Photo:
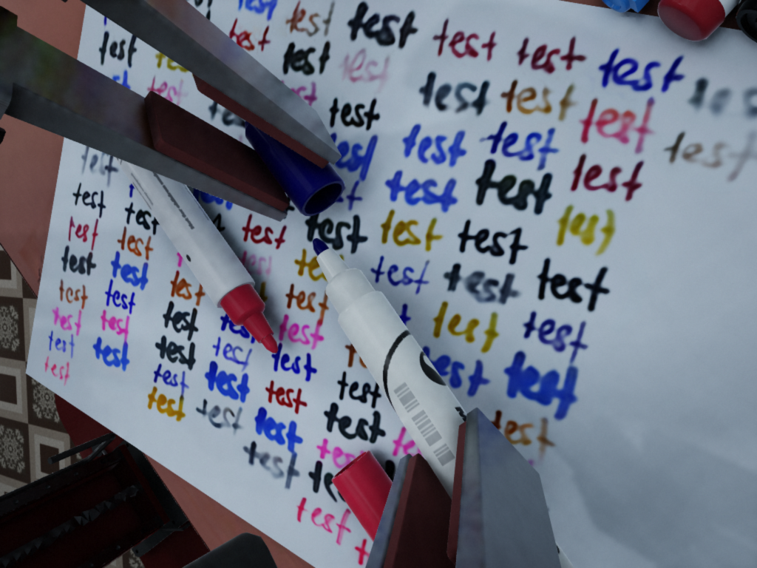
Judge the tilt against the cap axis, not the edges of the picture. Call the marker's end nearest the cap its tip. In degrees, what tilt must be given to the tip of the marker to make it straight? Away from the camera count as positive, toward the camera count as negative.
-5.9°
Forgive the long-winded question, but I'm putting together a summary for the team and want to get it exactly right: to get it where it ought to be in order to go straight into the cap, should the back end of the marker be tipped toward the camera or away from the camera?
Away
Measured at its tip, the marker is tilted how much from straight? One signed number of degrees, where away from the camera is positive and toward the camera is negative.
+5.9°
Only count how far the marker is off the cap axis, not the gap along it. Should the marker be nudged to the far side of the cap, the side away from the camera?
No
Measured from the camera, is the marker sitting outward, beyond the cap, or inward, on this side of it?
Outward
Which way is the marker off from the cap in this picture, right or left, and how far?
Left, 10 mm
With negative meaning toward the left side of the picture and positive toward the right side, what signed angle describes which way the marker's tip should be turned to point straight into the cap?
-2.2°
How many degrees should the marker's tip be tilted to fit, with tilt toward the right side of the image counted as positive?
-2.2°
